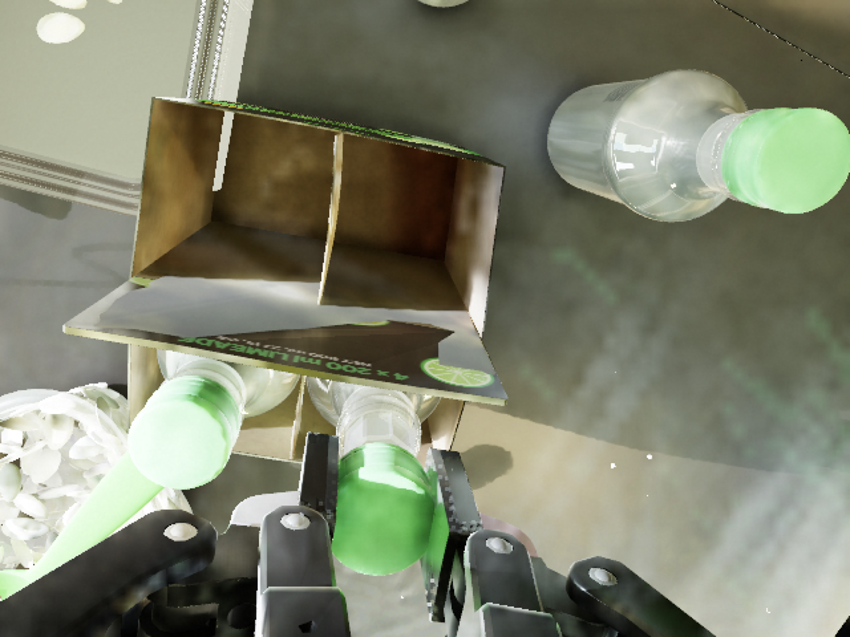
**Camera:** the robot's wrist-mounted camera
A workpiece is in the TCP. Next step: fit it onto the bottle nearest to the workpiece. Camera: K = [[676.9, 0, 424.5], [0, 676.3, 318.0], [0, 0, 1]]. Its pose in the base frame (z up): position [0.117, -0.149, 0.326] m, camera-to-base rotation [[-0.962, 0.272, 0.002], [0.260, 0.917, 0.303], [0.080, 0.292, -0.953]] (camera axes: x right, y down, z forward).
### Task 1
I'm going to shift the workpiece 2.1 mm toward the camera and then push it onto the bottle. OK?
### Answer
Not yet. That move goes the wrong way. Tilt the workpiece's rear end 5° away from the camera, pivoting on its leading end. Shift the workpiece 2.1 mm away from the camera. Then push it straight on.
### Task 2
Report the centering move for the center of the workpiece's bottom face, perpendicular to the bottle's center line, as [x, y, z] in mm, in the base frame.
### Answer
[-0.2, 2.3, 0.0]
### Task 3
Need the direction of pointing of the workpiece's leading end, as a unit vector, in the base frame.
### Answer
[0.05, 0.07, -1.00]
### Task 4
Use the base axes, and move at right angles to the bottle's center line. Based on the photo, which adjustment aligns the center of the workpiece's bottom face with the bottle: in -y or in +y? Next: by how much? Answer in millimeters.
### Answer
+y, 2.3 mm
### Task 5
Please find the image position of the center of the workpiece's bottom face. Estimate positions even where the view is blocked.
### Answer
(377, 490)
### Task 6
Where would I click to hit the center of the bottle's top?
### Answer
(380, 467)
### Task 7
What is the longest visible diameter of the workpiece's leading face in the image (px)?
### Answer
103 px
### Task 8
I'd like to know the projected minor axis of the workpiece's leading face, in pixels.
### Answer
94 px
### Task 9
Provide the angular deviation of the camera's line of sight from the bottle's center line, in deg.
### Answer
29°
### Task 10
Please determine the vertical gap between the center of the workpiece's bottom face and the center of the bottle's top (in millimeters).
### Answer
14.8 mm
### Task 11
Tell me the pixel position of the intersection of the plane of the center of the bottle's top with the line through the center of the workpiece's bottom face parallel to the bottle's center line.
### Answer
(376, 460)
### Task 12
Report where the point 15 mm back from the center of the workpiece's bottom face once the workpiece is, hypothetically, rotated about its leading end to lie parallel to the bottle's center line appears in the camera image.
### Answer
(378, 525)
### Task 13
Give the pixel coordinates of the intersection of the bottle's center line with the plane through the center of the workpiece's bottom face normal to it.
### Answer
(381, 497)
